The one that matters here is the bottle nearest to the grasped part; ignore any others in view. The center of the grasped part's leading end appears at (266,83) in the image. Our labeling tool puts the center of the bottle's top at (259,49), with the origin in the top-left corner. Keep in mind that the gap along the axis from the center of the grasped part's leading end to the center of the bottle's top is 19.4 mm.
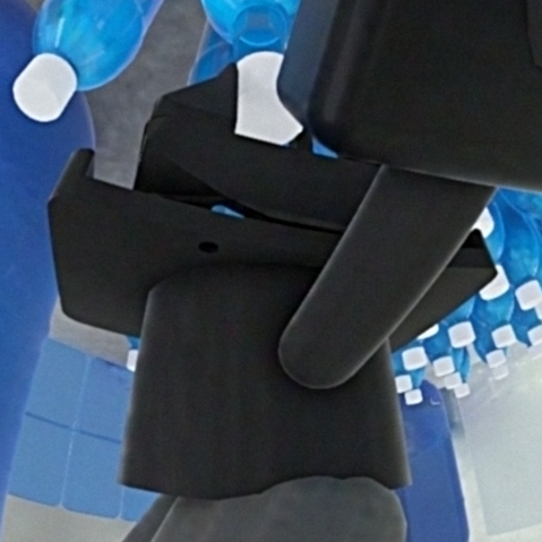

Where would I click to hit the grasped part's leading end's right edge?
(302,83)
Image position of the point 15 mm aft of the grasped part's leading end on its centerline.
(265,105)
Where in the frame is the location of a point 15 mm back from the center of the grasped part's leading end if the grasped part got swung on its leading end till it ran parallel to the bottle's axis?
(266,104)
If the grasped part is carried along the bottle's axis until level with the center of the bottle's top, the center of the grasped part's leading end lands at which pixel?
(265,60)
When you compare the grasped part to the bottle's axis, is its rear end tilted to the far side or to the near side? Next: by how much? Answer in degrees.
0.5 degrees to the far side
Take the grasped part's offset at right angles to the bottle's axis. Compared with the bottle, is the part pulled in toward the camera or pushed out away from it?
Pushed out
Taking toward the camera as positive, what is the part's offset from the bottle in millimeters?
-5.9 mm
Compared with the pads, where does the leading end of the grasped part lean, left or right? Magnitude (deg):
0.3 degrees right
